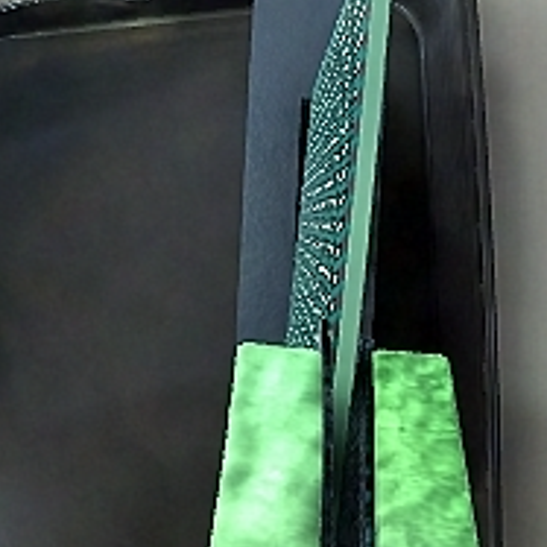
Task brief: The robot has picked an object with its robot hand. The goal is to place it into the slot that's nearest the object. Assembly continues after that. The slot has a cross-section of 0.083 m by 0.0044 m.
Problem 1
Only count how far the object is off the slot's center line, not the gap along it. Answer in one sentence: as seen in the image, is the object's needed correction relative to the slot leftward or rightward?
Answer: Its needed correction is rightward.
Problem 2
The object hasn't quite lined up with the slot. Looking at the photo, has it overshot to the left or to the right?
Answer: It has overshot to the left.
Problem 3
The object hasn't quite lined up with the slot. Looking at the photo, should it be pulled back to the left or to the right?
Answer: It should be pulled back to the right.
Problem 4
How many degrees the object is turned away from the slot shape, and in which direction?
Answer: 3.4° clockwise
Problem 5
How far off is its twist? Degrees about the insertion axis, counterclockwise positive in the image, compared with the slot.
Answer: -3.4
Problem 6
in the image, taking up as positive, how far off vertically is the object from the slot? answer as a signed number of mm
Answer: +3 mm
